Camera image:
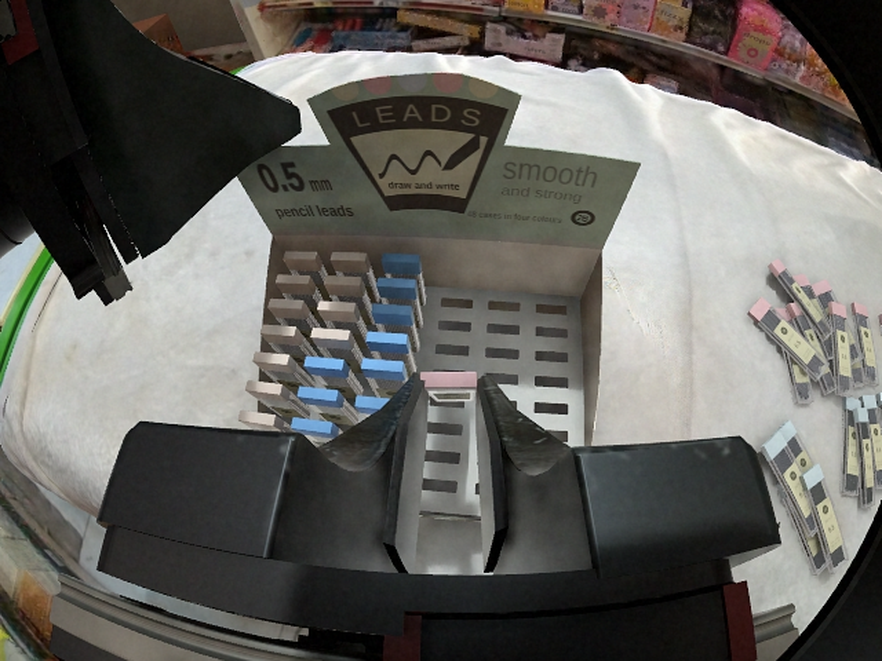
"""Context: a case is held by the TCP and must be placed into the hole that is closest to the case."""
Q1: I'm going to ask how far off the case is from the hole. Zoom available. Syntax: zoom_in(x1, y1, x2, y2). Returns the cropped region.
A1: zoom_in(360, 300, 500, 440)
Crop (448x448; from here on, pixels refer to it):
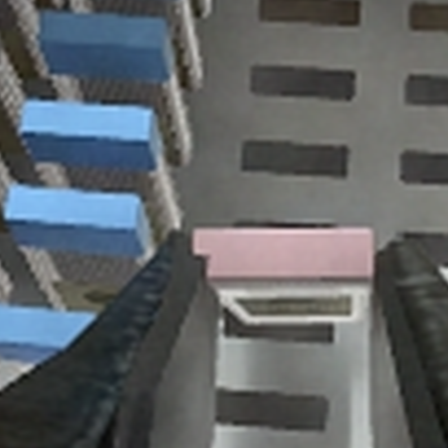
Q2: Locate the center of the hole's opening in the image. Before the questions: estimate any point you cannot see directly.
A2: x=278, y=323
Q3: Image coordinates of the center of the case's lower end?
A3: x=304, y=305
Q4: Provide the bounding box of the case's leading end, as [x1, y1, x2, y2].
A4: [244, 287, 364, 323]
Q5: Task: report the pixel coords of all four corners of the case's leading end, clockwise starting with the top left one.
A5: x=244, y=288, x=363, y=287, x=364, y=322, x=244, y=323
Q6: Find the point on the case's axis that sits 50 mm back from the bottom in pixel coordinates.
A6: x=291, y=275
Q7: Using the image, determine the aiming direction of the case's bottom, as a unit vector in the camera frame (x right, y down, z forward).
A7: [0.06, 0.22, 0.97]
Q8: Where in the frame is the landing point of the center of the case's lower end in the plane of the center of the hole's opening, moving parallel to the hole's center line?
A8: x=305, y=321
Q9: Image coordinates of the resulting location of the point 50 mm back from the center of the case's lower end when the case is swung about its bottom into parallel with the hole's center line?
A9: x=294, y=178
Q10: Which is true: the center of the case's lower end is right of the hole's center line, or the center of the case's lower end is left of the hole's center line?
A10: Right
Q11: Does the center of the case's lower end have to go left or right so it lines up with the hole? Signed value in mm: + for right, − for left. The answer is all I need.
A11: -4.1
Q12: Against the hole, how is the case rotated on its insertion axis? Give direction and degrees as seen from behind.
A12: Anticlockwise 5°
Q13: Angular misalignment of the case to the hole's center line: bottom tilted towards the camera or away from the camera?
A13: Away
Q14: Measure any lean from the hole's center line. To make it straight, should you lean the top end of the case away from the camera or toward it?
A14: away
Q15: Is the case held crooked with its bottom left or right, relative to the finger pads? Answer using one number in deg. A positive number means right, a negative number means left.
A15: 2
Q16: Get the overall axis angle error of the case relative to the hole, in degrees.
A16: 13°
